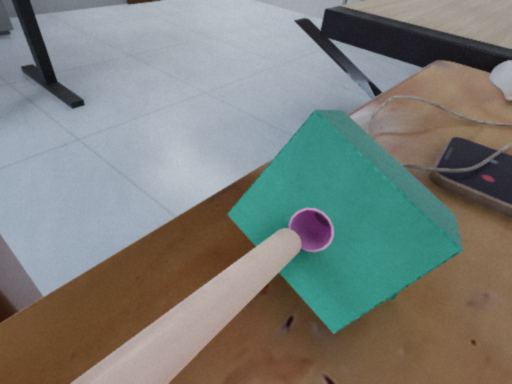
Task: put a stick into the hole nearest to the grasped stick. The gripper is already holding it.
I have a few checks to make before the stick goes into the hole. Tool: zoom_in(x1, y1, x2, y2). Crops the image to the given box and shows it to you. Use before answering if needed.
zoom_in(230, 170, 360, 300)
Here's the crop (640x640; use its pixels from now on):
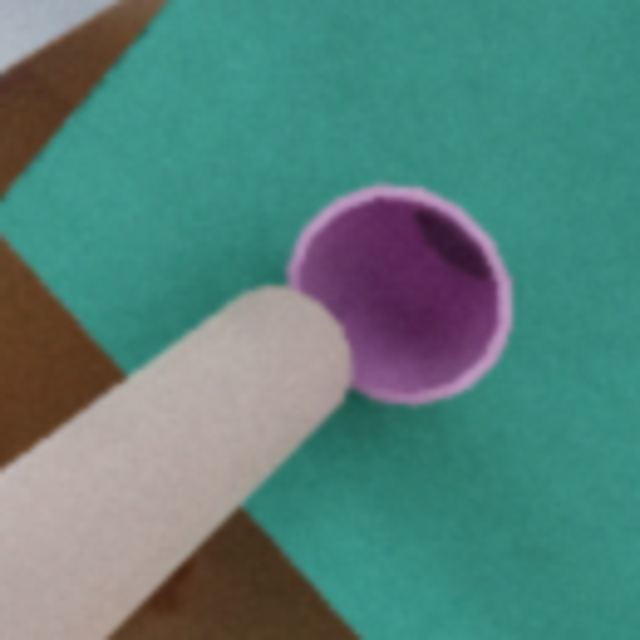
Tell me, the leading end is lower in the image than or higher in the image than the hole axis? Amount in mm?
Lower, 5.0 mm
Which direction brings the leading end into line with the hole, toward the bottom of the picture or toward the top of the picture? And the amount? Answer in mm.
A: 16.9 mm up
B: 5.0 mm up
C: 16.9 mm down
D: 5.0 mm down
B
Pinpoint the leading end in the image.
(284, 355)
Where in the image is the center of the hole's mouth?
(396, 296)
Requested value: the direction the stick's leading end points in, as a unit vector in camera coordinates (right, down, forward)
[0.47, -0.20, 0.86]
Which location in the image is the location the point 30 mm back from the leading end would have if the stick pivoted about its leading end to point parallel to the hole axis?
(83, 536)
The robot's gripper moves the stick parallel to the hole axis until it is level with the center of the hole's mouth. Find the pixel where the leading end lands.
(298, 342)
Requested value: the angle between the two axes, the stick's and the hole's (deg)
1 degree
